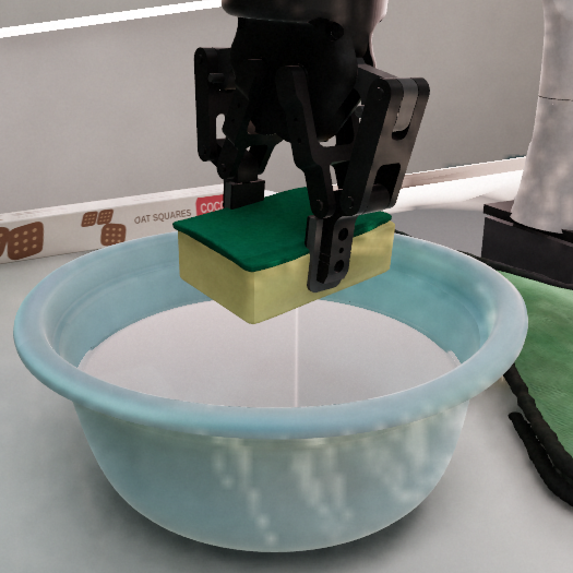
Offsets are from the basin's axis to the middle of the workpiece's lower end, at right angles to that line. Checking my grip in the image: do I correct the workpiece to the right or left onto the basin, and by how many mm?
Left, 9 mm

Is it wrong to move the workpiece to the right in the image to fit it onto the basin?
Yes

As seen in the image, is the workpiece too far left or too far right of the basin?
Too far right

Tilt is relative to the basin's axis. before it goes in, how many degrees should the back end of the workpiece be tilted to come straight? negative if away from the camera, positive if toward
-6.1°

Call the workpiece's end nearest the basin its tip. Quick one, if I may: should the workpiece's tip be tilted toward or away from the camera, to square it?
Toward

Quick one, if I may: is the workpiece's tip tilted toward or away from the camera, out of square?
Away

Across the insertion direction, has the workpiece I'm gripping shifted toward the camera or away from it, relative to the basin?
It has shifted away from the camera.

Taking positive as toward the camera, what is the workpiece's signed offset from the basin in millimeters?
-6 mm

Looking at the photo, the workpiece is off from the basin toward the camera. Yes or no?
No
